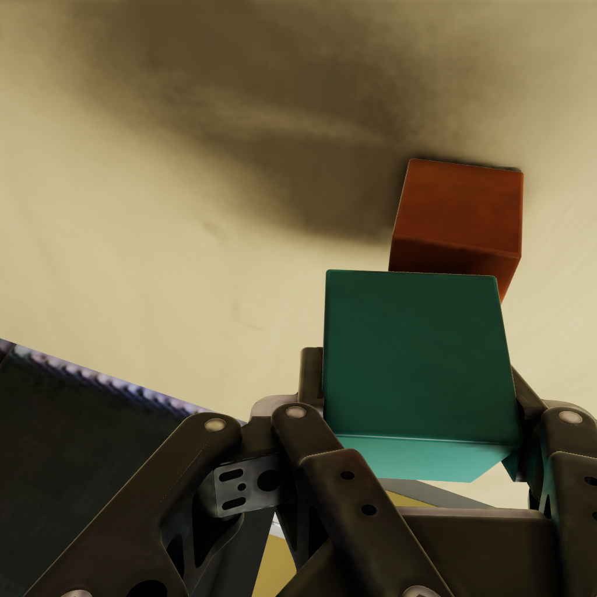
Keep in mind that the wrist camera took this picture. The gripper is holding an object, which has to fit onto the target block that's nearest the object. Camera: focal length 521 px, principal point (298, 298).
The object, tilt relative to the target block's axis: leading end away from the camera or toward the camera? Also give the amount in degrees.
6° toward
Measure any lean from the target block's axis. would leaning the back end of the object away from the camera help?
no
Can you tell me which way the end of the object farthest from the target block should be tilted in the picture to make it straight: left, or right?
Left
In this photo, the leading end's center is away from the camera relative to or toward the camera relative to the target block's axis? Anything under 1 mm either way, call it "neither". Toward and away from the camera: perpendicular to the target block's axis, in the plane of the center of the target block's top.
away
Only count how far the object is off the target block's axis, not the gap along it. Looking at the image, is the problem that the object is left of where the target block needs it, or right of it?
It's left of it.
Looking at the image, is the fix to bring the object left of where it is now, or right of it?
The fix is to bring it right.
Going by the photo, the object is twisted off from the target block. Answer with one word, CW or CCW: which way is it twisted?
CW
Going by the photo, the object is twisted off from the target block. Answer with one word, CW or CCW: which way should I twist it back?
CCW
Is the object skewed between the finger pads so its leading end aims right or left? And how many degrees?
2° right
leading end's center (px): (399, 310)
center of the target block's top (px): (445, 284)
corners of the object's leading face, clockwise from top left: (326, 267), (498, 274), (457, 344), (322, 338)
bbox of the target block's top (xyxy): [382, 235, 524, 327]
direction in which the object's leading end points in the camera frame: [0.06, -0.87, 0.50]
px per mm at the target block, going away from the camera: 1.9
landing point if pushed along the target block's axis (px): (404, 285)
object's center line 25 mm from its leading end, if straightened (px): (386, 375)
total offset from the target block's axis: 14 mm
